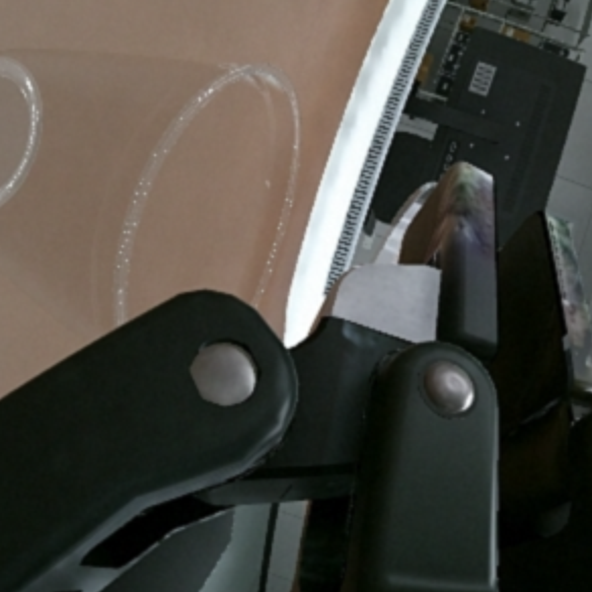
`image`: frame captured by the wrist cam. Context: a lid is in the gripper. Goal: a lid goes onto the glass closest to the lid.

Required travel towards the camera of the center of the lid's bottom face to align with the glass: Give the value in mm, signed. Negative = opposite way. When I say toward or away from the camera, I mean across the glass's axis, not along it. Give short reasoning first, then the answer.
Leading end at x=354, y=360, glass at x=232, y=238
Gap along the axis ≈ 44.3 mm
Pushed straight on, it lands at x=207, y=305
Its miss has a component of 1.8 px nearer to the camera
Scale that way ≈ 1.41 px/mm
Offset = 1.8 / 1.41 = 1.3 mm
=> -1.3
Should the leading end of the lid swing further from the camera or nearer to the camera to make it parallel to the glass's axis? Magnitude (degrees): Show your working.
If it were straight, the lid would be seen about 86° from end-on
It's seen about 100° from end-on
Its back end leans 100 - 86 = 14° further from the camera, so its leading end points nearer to the camera
=> 14 degrees further
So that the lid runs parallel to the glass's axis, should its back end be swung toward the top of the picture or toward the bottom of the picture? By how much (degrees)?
2 degrees up
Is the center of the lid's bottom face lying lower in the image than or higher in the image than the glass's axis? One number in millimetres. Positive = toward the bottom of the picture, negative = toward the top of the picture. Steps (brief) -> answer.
Leading end at x=354, y=360, glass at x=232, y=238
Gap along the axis ≈ 44.3 mm
Pushed straight on, it lands at x=207, y=305
Its miss has a component of 71.6 px toward the bottom of the picture
Scale that way ≈ 3.57 px/mm
Offset = 71.6 / 3.57 = 20.1 mm
=> 20.1
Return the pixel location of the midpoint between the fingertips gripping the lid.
x=482, y=224
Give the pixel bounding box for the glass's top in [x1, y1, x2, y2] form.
[121, 63, 303, 403]
